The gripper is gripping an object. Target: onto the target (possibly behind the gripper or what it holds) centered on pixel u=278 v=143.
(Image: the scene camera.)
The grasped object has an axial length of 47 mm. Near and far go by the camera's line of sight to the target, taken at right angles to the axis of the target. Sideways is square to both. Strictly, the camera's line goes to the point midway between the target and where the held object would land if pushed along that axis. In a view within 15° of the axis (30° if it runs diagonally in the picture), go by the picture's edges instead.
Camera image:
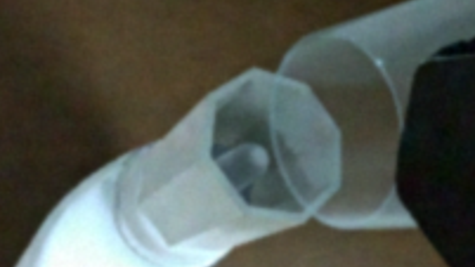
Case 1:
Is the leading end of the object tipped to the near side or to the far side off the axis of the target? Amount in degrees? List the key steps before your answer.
Leading end at (346, 129)
10 mm back along its center line: (397, 120)
If it were straight, that would be at (387, 107)
The difference has a component of 3.9 px to the far side
At about 4.69 px/mm, that's 3.9 / 4.69 = 0.8 mm
Its rear end leans asin(0.8 / 10) = 5° that way, so its leading end points to the near side
Answer: near side, 5°
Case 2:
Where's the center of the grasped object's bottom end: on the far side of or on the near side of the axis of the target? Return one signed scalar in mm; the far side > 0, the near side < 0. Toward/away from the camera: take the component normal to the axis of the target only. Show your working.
Leading end at (346, 129), target at (278, 143)
Gap along the axis ≈ 6.5 mm
Pushed straight on, it lands at (324, 141)
Its miss has a component of 40.8 px to the far side
Scale that way ≈ 4.91 px/mm
Offset = 40.8 / 4.91 = 8.3 mm
Answer: 8.3
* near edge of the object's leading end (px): (279, 172)
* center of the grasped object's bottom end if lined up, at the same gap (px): (299, 131)
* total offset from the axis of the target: 9.0 mm
